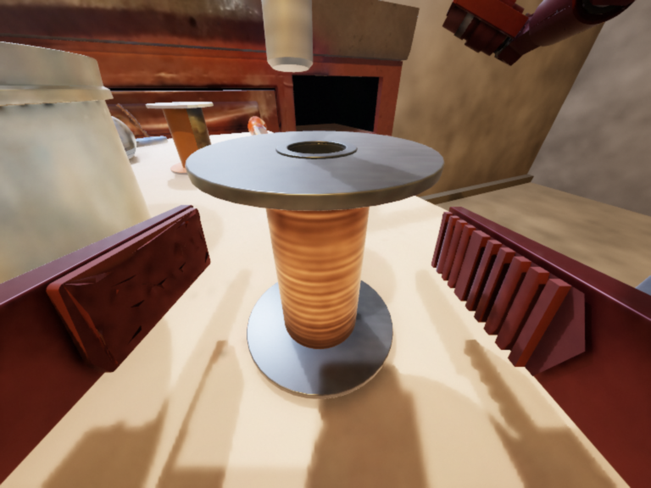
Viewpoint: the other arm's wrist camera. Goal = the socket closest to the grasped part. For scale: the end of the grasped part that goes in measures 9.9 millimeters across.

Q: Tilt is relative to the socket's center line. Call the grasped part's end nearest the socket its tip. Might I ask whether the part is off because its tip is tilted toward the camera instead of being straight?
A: Yes

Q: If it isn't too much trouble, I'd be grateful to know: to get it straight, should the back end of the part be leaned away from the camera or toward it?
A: Toward

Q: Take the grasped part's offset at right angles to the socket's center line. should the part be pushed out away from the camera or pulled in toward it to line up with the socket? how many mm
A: pulled in toward the camera, 7.7 mm

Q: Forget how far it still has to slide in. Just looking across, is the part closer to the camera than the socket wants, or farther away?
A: farther away

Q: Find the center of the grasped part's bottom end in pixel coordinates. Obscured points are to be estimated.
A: (290, 68)

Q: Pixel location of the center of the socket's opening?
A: (316, 146)

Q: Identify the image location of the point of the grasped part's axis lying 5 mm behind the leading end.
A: (289, 39)

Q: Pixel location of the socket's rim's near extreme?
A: (318, 153)

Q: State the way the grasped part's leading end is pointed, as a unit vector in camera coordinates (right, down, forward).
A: [0.00, 0.88, 0.47]

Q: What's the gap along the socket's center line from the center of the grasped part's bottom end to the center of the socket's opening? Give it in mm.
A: 14.9 mm

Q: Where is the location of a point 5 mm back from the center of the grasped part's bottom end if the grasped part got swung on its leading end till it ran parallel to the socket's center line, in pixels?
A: (288, 38)

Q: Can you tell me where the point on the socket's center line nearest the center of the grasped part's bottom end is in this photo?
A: (315, 65)

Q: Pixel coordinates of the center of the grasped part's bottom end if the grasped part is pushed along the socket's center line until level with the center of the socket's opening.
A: (295, 140)
